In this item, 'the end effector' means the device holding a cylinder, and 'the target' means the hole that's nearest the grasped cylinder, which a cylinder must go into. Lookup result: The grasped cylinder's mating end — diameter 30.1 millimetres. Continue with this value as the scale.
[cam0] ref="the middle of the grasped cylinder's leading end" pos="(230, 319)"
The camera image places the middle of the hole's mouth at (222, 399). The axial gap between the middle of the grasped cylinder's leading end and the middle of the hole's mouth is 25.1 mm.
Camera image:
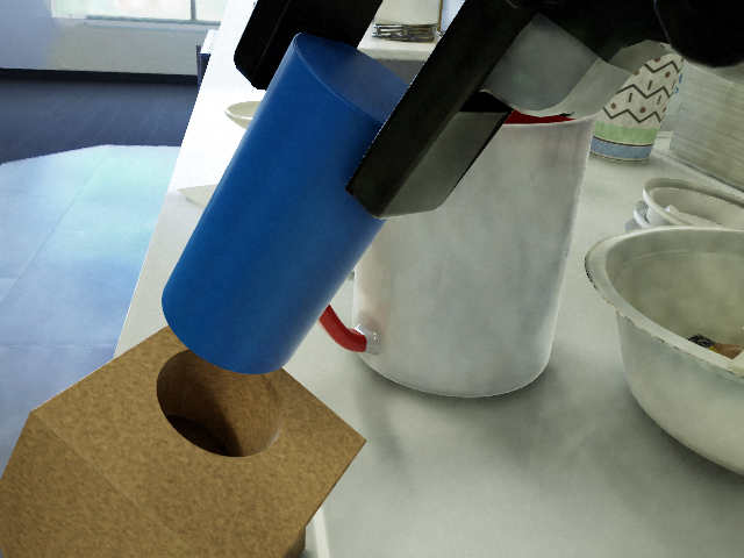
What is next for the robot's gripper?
Shift the cylinder 8 mm right and 4 mm away from the camera. Then slide it straight in.

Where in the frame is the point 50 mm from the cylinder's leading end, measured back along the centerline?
(350, 126)

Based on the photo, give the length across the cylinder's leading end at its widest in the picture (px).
145 px

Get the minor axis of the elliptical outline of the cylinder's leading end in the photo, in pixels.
90 px

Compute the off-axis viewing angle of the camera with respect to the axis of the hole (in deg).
44 deg

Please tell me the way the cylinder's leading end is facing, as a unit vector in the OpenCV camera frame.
[-0.52, 0.70, 0.49]

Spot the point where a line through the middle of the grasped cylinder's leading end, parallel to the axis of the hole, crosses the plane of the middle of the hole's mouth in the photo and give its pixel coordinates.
(185, 392)
